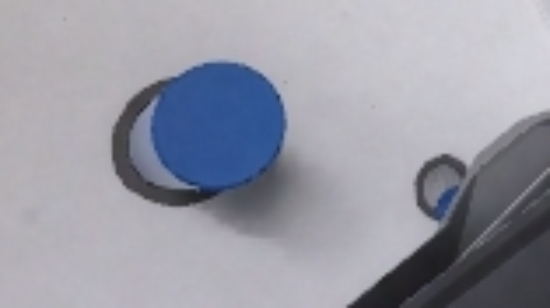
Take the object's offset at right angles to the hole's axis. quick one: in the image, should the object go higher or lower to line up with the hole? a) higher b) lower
a
